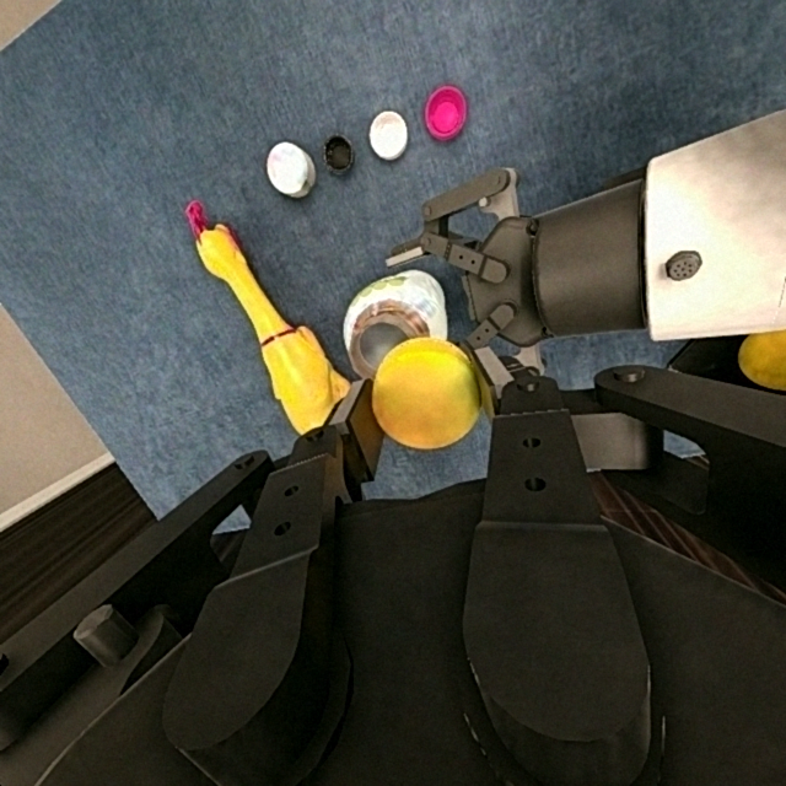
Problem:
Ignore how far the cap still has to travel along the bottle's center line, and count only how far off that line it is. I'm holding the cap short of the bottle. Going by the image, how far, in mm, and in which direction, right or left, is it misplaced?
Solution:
22.3 mm, right
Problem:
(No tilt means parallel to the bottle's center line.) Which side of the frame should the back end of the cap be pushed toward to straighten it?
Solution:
Left
